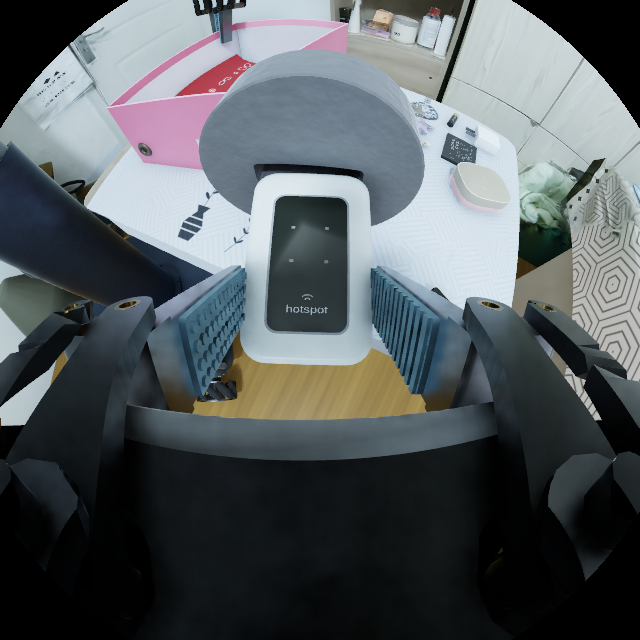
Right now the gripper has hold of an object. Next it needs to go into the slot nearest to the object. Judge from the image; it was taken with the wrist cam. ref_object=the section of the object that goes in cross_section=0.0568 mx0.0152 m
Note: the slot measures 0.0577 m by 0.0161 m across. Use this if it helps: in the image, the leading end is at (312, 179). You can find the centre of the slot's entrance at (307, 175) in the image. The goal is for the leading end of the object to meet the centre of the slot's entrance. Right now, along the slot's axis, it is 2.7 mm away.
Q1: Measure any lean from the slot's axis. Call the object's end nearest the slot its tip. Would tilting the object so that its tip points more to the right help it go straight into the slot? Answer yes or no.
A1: yes
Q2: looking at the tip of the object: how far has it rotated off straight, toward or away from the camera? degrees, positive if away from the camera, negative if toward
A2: -5°
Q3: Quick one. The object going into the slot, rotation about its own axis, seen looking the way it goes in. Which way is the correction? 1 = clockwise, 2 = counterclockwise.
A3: 2
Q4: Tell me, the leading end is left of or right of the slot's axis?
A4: right
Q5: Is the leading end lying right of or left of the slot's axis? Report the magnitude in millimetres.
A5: 2.8 mm right
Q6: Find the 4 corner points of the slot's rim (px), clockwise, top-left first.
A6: (252, 163), (364, 171), (360, 191), (258, 183)
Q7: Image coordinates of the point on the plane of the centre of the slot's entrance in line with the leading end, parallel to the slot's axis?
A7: (313, 176)
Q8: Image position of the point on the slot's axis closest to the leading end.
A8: (307, 179)
